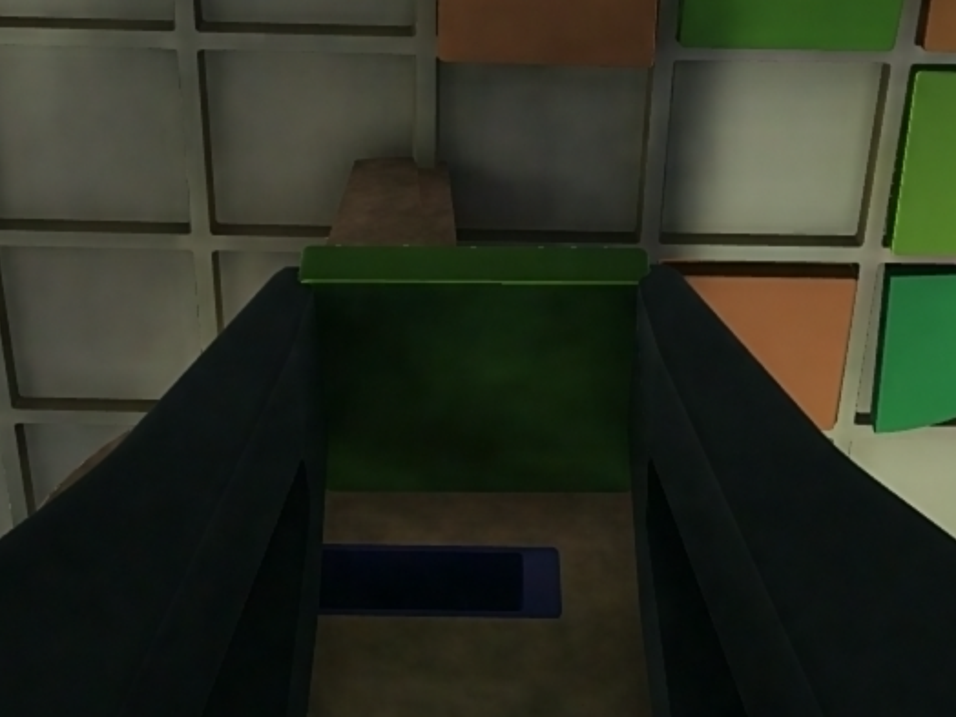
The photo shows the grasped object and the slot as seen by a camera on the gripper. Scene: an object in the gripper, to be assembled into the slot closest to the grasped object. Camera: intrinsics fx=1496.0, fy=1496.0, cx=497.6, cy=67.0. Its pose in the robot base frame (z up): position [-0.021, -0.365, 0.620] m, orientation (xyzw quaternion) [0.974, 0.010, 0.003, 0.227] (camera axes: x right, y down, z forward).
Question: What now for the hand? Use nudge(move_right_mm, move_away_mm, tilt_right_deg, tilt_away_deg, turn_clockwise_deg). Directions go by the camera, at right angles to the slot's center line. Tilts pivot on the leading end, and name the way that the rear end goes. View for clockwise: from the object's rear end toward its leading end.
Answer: nudge(-10.8, -3.3, 1, 13, 1)
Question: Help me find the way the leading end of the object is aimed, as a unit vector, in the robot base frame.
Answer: [0.00, -0.97, -0.23]
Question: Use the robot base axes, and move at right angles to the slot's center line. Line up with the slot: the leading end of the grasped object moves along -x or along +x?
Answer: -x
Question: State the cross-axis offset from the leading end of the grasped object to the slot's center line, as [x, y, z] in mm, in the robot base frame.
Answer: [-10.6, 0.0, 3.9]
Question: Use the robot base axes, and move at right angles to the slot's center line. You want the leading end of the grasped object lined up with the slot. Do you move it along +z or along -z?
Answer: +z
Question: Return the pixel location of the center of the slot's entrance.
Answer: (352,578)
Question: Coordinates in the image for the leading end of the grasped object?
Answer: (478,475)
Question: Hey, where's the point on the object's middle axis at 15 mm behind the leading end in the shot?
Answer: (480,361)
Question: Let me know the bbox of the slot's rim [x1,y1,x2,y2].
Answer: [172, 547, 524, 611]
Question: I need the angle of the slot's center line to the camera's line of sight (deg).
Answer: 45
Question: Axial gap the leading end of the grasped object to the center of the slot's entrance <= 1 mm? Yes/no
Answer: No
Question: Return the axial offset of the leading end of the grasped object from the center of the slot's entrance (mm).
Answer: 8.1
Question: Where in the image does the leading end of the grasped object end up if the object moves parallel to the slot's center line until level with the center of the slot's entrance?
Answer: (477,547)
